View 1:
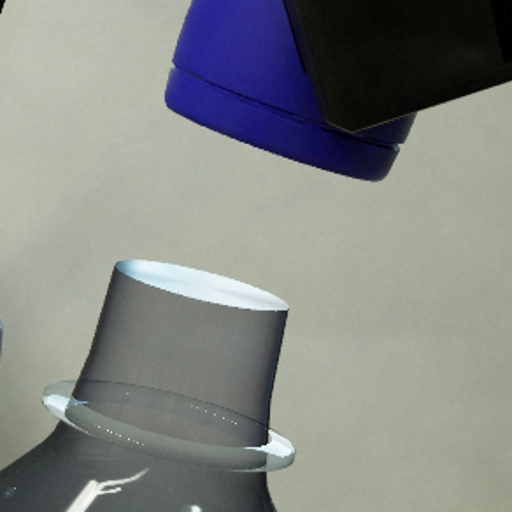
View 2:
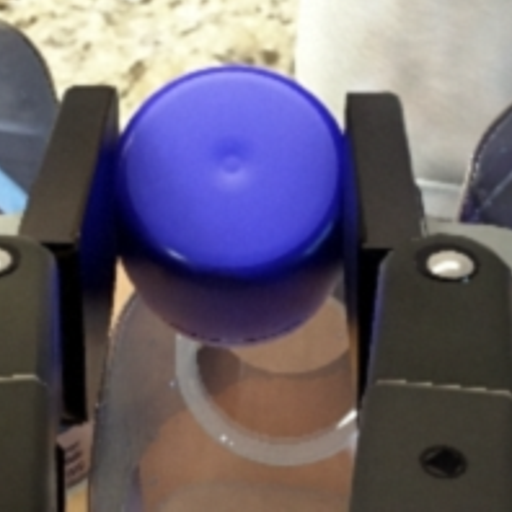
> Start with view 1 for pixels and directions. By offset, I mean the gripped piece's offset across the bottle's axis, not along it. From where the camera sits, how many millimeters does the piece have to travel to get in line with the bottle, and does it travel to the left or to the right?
4.4 mm, to the left
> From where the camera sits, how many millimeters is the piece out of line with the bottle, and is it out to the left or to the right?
4.4 mm, to the right
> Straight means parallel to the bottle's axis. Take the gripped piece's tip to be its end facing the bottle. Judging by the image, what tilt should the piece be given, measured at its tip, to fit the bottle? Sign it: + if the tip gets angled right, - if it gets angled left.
6.0°
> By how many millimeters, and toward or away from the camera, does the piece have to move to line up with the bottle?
6.9 mm away from the camera.
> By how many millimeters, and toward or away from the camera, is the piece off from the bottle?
6.9 mm toward the camera.
